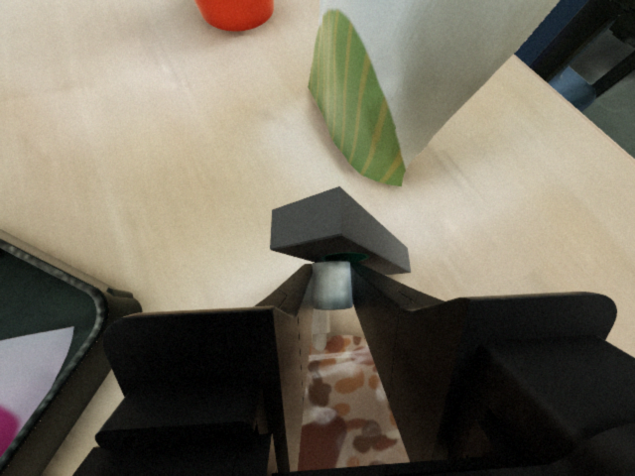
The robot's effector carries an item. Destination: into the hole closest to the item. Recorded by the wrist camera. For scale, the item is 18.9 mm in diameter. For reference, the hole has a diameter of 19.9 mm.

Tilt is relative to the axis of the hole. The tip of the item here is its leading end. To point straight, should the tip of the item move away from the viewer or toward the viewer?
away
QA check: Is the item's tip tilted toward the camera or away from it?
The tip is tilted 6° toward the camera.
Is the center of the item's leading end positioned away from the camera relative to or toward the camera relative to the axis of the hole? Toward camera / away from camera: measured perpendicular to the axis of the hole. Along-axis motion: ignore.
Away
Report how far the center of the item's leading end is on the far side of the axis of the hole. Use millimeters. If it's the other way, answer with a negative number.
3.9
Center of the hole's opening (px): [344, 258]
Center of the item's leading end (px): [330, 262]
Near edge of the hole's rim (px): [345, 253]
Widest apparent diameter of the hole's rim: 42 px
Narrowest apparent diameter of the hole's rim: 9 px
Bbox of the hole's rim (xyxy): [323, 253, 366, 262]
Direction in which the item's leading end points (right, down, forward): [-0.03, -0.98, 0.21]
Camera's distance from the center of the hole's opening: 10.5 cm
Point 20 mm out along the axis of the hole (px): [347, 301]
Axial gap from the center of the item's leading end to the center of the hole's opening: 1.2 mm
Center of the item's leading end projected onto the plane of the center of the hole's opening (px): [330, 260]
